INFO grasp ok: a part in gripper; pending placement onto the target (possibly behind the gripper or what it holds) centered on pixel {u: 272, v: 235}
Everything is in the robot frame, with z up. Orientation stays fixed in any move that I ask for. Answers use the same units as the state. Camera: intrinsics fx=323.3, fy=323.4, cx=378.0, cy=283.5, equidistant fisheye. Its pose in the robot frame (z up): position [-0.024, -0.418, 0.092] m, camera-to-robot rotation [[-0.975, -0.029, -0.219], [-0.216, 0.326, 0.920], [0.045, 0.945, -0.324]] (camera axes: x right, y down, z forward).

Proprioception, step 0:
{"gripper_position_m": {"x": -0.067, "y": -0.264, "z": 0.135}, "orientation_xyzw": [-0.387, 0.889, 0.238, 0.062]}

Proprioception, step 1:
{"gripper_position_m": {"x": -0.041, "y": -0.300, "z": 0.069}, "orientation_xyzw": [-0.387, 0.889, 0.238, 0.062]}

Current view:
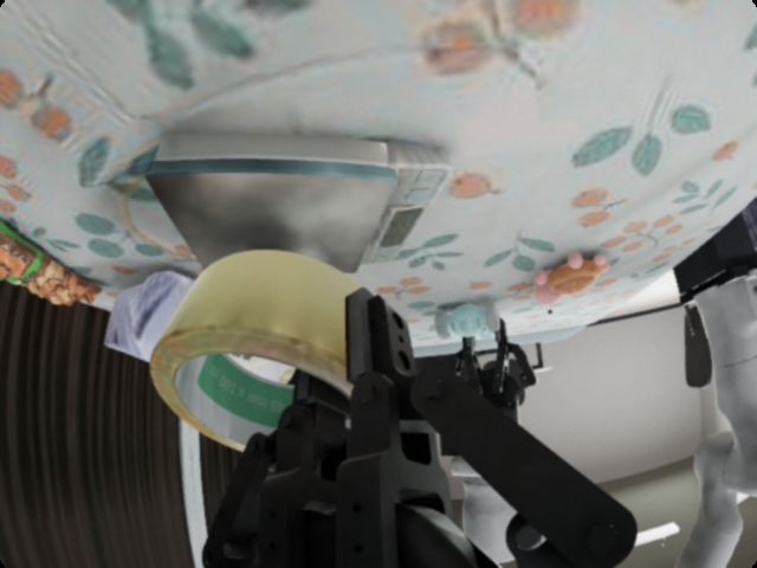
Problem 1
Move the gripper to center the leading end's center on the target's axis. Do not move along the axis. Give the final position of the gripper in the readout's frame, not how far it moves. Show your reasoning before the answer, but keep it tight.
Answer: Now at {"x": -0.041, "y": -0.300, "z": 0.069}
Move by {"x": 0.007, "y": -0.016, "z": 0.000}
x: -0.041 + 0.007 = -0.034
y: -0.300 - 0.016 = -0.316
z: 0.069 + 0.000 = 0.069
Answer: {"x": -0.034, "y": -0.316, "z": 0.069}
